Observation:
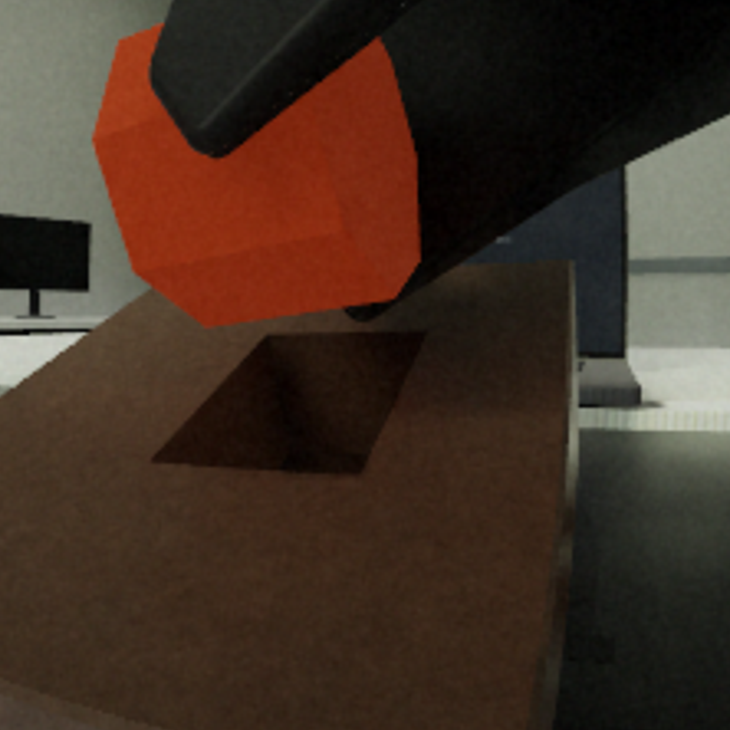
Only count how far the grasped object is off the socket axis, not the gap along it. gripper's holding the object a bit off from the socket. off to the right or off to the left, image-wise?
to the right
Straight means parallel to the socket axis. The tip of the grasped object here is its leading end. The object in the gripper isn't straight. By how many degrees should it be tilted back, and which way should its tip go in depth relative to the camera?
4°, tip away from the camera
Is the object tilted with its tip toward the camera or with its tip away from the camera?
It's tilted 4° with its tip toward the camera.
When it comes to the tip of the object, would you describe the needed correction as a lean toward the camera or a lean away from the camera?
Away
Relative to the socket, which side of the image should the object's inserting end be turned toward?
Left
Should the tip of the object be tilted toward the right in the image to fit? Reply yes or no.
no
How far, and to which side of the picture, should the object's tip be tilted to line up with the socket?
5° to the left
